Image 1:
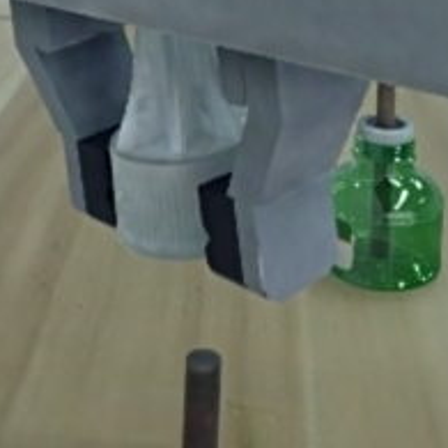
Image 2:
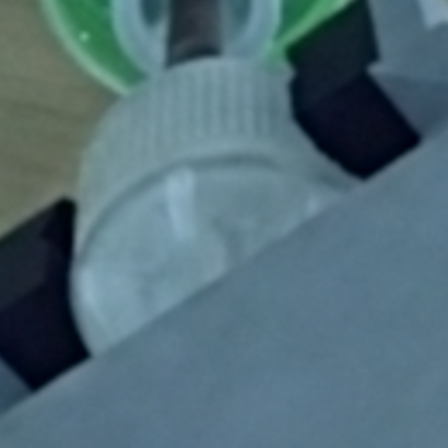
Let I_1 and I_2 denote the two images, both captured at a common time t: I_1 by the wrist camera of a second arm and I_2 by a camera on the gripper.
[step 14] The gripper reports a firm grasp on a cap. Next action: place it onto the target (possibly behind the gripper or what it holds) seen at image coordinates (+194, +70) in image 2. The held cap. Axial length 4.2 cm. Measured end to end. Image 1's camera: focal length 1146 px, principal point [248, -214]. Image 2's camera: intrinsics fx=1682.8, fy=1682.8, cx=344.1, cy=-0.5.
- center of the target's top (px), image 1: [204, 357]
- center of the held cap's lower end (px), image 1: [196, 222]
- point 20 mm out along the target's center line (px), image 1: [208, 253]
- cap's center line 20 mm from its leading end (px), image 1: [183, 116]
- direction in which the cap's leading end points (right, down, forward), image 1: [0.11, 0.99, 0.07]
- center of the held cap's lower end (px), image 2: [230, 188]
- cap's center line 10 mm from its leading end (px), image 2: [231, 245]
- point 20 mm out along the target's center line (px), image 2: [192, 133]
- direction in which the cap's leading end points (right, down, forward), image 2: [-0.08, -0.42, 0.91]
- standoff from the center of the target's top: 27.5 mm
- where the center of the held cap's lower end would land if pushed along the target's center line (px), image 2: [227, 95]
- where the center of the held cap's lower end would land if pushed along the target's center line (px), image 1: [189, 368]

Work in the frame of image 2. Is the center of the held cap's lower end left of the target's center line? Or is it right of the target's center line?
right

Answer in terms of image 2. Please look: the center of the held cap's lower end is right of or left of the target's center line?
right

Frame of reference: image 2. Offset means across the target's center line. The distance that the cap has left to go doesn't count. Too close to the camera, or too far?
Too far.

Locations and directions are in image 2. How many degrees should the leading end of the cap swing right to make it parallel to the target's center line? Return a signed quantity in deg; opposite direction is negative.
0

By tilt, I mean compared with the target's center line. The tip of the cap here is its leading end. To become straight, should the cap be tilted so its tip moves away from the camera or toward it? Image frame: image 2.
It should be tilted so its tip moves away from the camera.

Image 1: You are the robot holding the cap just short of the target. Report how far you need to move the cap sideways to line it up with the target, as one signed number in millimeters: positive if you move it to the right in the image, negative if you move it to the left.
+2.6 mm

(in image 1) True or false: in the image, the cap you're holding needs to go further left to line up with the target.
False

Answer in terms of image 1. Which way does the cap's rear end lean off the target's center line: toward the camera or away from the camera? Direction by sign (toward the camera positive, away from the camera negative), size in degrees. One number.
1
